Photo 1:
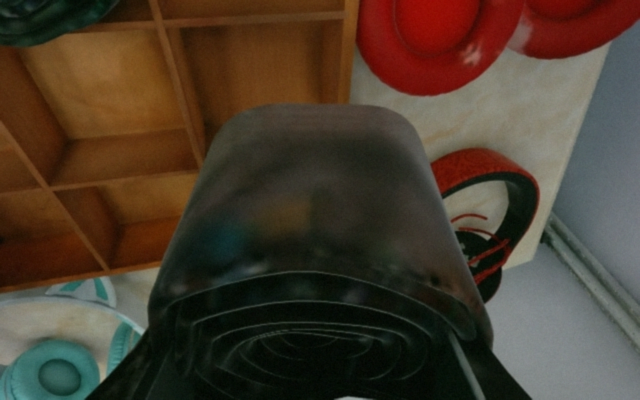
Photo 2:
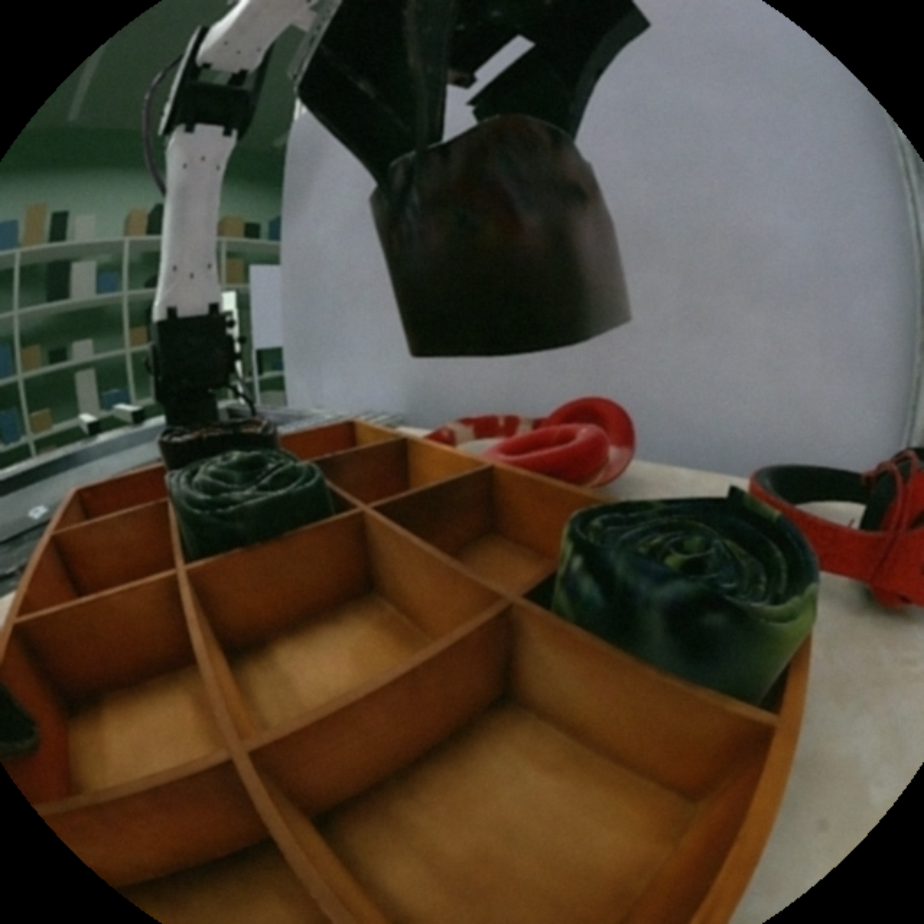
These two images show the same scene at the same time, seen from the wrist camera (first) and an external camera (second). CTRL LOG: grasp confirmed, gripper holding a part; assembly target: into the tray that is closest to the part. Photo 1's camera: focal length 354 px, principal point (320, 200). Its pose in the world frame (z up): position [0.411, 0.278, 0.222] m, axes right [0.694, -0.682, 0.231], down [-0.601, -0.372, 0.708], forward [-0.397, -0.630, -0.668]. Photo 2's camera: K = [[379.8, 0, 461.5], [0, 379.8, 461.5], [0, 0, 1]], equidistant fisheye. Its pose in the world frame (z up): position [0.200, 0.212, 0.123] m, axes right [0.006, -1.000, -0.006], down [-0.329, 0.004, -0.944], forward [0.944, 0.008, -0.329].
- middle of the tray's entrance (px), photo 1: (265, 102)
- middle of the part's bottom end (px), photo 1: (315, 194)
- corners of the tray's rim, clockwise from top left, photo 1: (165, 28), (344, 18), (334, 152), (203, 168)
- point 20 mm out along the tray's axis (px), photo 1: (270, 122)
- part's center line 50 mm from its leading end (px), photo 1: (315, 306)
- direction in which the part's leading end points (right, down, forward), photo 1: [0.00, -0.69, 0.72]
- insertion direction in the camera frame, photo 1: [-0.23, -0.71, 0.67]
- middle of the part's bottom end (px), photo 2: (520, 331)
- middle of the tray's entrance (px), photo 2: (499, 509)
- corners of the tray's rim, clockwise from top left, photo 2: (369, 507), (493, 464), (624, 507), (510, 593)
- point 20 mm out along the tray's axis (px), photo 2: (501, 465)
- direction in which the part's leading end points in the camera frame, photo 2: [0.20, 0.88, 0.44]
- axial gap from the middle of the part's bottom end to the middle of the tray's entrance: 74.4 mm
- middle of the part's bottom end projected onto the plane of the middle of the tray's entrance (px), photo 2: (515, 501)
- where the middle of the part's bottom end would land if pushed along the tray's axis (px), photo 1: (285, 99)
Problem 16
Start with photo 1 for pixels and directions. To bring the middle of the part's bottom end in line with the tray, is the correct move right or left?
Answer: left
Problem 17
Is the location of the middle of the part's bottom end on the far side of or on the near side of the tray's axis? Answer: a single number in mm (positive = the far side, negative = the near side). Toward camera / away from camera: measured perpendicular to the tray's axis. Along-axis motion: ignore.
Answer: 1.7
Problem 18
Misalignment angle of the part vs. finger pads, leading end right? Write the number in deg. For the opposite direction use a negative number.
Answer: 0
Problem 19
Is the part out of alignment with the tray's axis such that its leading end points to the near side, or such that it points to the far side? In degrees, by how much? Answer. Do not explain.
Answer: far side, 5°
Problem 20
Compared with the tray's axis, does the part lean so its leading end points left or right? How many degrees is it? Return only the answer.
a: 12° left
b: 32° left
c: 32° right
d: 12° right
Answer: d
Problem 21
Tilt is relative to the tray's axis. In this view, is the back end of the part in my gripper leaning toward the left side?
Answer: Yes
